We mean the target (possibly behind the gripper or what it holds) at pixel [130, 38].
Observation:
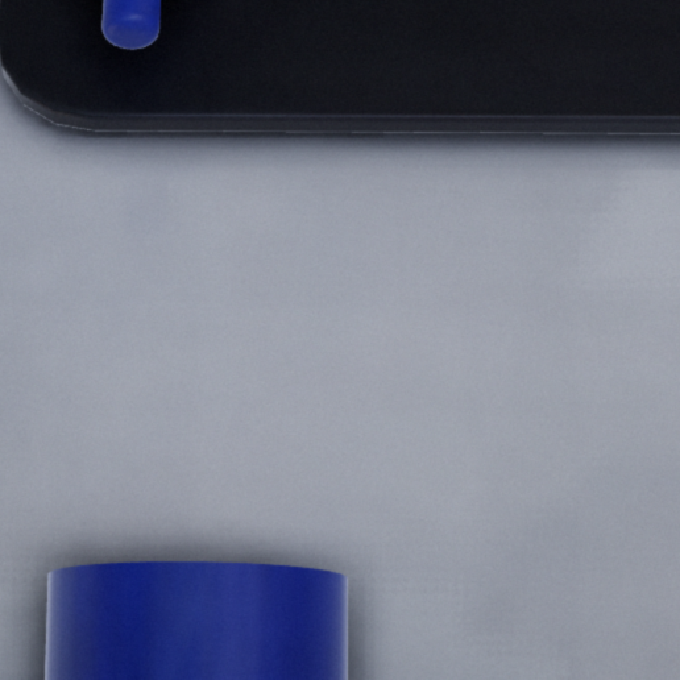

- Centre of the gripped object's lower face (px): [198, 577]
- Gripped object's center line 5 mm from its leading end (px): [196, 660]
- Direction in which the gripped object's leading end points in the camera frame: [0.01, -0.93, 0.37]
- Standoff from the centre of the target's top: 40 mm
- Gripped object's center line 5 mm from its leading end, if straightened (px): [197, 659]
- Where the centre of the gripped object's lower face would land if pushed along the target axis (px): [201, 55]
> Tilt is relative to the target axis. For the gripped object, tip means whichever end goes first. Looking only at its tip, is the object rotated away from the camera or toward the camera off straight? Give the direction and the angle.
Toward the camera, 6.9°
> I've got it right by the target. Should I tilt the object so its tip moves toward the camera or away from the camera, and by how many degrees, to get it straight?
Tip away from the camera, 6.9°
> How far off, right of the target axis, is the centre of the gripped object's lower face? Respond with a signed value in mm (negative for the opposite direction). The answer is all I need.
5
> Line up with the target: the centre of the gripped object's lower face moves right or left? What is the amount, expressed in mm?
Left, 5 mm
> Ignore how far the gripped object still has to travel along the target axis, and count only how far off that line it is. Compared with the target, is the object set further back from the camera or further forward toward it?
Further back
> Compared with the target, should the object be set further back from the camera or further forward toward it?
Further forward
